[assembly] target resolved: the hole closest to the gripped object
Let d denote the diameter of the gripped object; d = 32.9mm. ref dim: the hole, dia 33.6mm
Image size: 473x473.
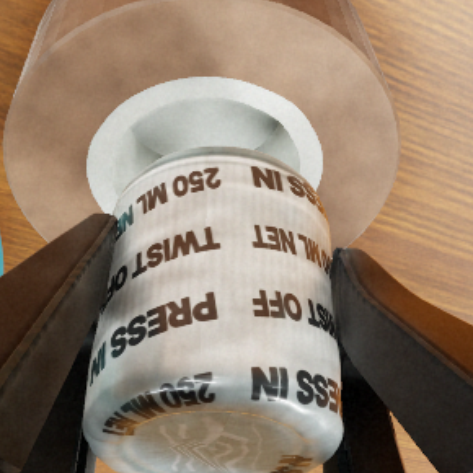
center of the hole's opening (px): (205, 173)
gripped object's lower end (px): (220, 211)
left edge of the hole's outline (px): (110, 177)
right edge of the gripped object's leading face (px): (320, 212)
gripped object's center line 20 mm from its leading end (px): (217, 326)
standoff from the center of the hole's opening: 14.9 mm
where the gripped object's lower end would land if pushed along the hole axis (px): (217, 151)
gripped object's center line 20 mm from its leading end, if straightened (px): (225, 317)
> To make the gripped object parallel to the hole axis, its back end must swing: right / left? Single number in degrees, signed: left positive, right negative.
-3
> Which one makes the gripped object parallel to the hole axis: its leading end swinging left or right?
left
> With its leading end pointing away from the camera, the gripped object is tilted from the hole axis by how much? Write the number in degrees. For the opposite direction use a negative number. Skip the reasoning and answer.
-6
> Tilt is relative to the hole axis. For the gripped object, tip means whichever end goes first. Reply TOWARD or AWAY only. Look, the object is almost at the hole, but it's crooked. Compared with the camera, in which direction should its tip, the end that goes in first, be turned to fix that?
AWAY
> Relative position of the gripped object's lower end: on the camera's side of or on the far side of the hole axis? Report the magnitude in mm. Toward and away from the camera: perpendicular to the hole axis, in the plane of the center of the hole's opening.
5.2 mm to the camera's side
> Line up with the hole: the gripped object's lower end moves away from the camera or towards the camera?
away
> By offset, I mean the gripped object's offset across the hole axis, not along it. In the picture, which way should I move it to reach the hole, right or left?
left
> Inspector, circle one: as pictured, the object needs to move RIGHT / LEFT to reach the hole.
Left
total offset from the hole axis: 5.6 mm
